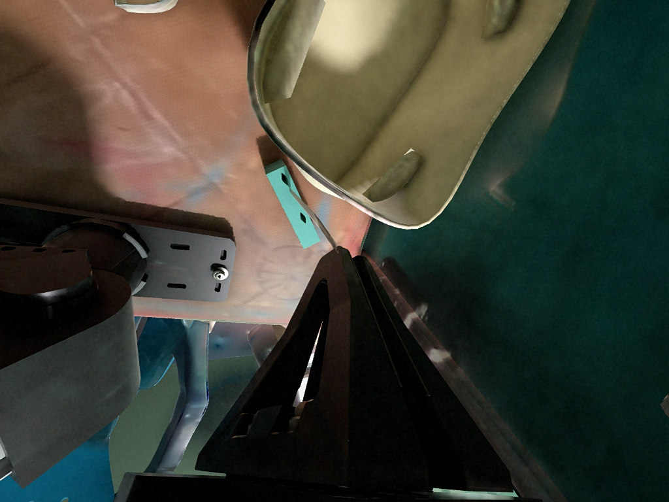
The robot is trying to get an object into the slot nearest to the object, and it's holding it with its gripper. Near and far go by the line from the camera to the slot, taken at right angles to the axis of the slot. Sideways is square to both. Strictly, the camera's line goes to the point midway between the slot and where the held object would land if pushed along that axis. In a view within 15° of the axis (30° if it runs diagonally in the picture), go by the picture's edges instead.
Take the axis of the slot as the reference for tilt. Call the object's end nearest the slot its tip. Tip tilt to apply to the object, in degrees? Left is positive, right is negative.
-2°
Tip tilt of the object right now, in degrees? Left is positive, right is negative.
+2°
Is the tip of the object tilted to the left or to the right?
The tip is tilted to the left.
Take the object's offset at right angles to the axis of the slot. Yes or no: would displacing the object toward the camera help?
Yes
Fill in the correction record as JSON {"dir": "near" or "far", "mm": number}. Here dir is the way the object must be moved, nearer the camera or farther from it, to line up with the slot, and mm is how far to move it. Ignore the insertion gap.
{"dir": "near", "mm": 9.7}
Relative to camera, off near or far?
Far
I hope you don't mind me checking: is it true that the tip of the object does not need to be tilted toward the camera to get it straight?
No
